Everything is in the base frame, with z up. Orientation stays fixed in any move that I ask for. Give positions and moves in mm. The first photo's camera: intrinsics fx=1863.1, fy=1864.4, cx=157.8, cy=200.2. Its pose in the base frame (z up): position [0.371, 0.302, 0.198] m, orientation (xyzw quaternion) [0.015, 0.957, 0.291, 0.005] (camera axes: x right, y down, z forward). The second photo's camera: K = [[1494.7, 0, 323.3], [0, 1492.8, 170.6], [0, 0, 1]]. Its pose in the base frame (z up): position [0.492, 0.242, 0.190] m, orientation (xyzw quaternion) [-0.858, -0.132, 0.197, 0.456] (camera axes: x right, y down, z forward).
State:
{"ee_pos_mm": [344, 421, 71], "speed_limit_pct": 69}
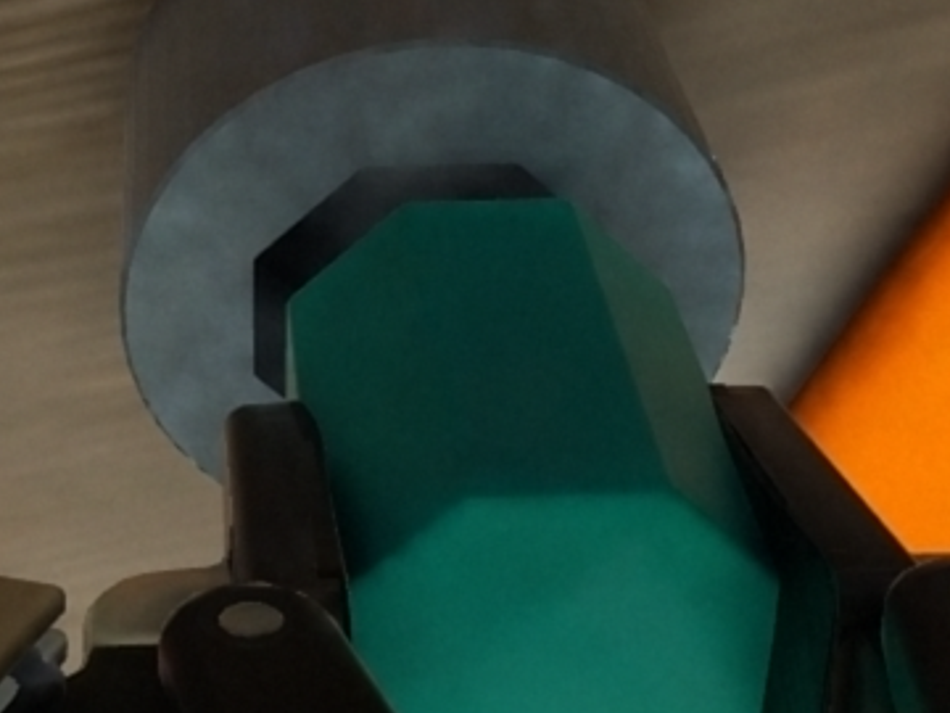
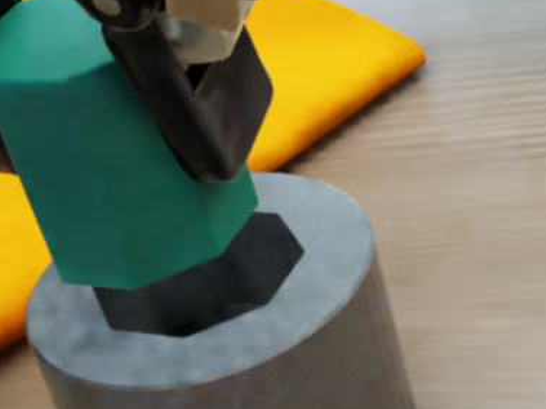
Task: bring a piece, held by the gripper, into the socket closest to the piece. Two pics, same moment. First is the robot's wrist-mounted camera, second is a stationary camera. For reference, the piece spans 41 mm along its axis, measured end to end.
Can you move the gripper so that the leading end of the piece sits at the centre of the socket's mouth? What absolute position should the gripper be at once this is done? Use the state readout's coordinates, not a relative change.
[346, 426, 57]
